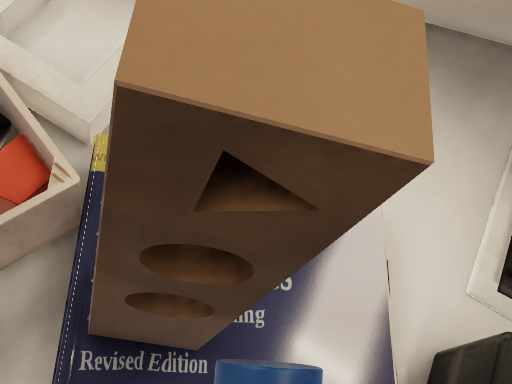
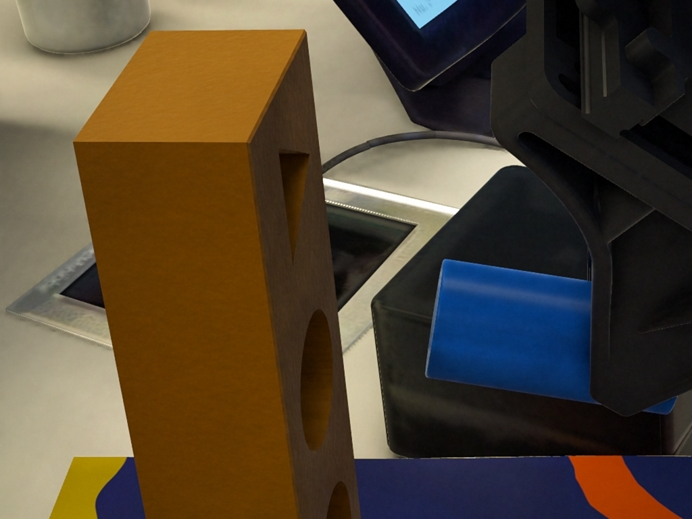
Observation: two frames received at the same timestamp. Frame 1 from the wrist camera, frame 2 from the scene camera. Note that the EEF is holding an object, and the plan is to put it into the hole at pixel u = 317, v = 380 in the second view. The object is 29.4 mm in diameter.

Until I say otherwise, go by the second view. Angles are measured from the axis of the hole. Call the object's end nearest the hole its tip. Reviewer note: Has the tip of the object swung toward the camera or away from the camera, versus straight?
The tip has swung 11° toward the camera.
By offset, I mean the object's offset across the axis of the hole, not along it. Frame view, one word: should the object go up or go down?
down
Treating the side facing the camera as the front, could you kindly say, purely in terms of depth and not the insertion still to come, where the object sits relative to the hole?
Behind it
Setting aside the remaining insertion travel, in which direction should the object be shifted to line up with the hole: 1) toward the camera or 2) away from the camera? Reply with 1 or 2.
1
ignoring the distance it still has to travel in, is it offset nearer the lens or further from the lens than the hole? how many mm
further from the lens, 17.6 mm
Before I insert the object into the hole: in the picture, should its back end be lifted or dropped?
Lifted
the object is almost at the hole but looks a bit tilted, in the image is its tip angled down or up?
its tip is angled up.
